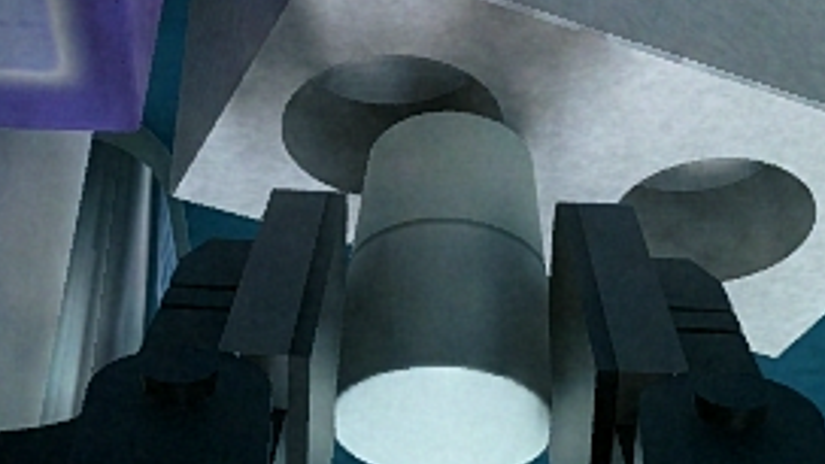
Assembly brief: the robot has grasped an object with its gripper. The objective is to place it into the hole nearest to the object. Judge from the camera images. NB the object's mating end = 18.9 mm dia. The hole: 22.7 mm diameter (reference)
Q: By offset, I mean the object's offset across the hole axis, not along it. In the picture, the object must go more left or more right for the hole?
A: More left
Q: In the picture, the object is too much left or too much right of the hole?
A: Too much right
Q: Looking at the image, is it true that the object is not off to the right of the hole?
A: No
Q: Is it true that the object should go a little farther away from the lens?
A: No
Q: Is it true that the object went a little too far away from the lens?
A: Yes
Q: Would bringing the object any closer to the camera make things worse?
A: No
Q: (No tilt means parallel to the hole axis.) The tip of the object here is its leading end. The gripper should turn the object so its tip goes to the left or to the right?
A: So the tip goes to the left.
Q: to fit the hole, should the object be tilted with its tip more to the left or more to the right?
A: left
